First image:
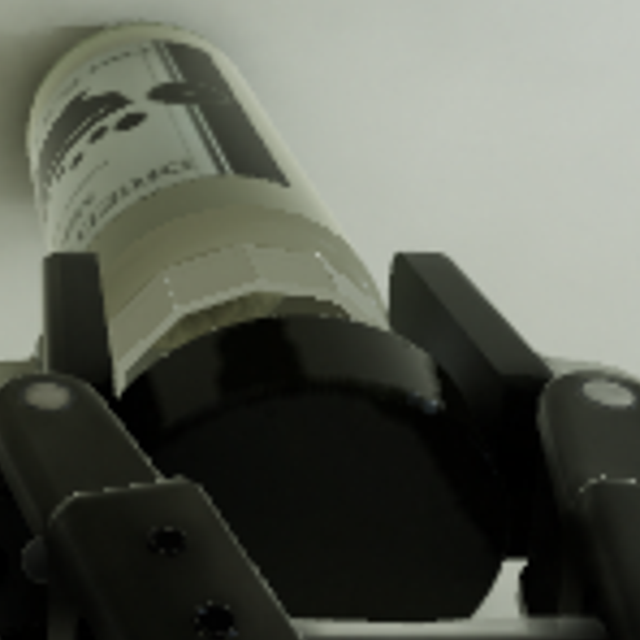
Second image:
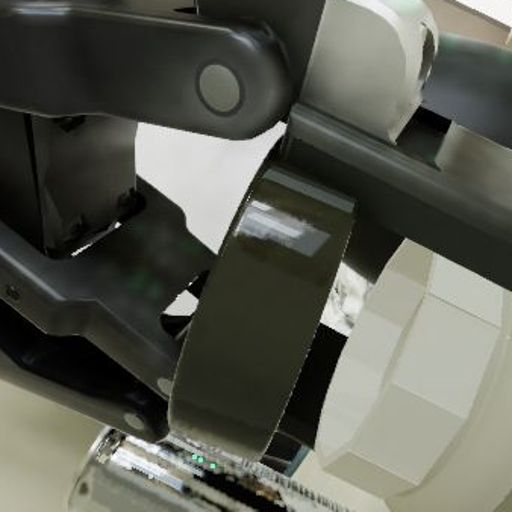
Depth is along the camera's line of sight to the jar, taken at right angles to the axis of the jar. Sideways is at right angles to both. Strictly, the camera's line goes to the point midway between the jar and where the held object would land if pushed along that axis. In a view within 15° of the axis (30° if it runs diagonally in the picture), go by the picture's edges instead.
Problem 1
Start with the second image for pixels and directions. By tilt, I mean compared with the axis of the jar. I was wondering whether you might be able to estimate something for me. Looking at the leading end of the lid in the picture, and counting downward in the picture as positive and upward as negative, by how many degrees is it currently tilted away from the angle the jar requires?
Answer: -5.7°
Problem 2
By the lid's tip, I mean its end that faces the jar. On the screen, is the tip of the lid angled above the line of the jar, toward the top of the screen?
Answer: Yes
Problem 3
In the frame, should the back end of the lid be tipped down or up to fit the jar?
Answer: up
